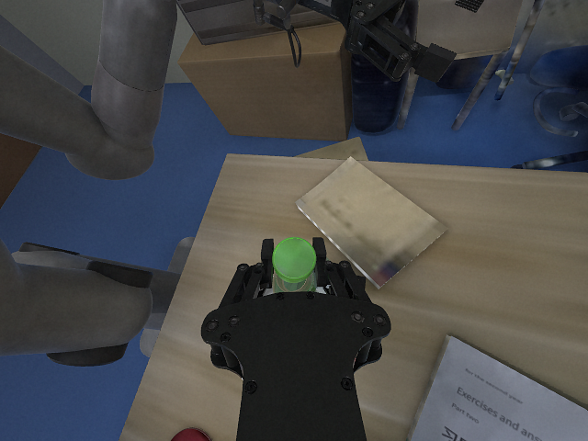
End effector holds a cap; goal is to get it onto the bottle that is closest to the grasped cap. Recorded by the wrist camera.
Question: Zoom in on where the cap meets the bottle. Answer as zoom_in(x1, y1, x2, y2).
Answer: zoom_in(250, 220, 360, 330)
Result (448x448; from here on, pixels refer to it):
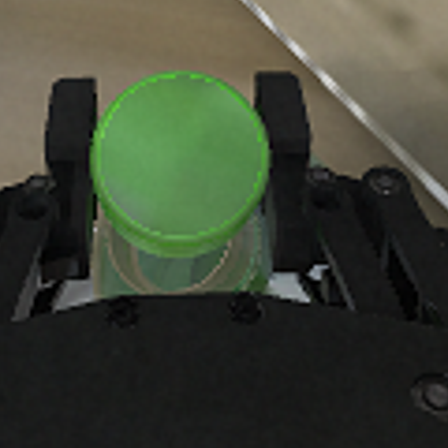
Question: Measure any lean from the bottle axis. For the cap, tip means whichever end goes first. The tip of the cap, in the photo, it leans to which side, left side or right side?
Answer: left
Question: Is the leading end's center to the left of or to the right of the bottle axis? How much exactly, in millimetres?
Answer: 2.6 mm right
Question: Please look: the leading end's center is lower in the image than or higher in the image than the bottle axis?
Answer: Higher
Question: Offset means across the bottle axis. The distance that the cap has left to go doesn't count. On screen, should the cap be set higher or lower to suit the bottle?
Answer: lower
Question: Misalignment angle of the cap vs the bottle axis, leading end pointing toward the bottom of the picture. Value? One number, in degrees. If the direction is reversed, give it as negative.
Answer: -1
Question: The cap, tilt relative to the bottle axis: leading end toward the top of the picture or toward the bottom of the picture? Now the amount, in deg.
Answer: 1° up
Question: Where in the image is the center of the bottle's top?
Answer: (170, 229)
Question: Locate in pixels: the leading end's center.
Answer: (178, 172)
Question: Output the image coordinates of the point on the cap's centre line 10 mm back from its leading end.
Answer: (178, 161)
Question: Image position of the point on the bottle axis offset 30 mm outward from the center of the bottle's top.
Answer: (120, 201)
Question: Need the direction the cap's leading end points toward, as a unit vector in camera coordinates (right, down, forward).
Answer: [0.00, 0.35, 0.94]
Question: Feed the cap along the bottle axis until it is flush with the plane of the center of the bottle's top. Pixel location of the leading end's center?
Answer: (184, 177)
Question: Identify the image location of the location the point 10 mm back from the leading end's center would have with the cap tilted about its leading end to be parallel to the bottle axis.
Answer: (163, 160)
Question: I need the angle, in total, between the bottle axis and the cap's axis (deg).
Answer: 15
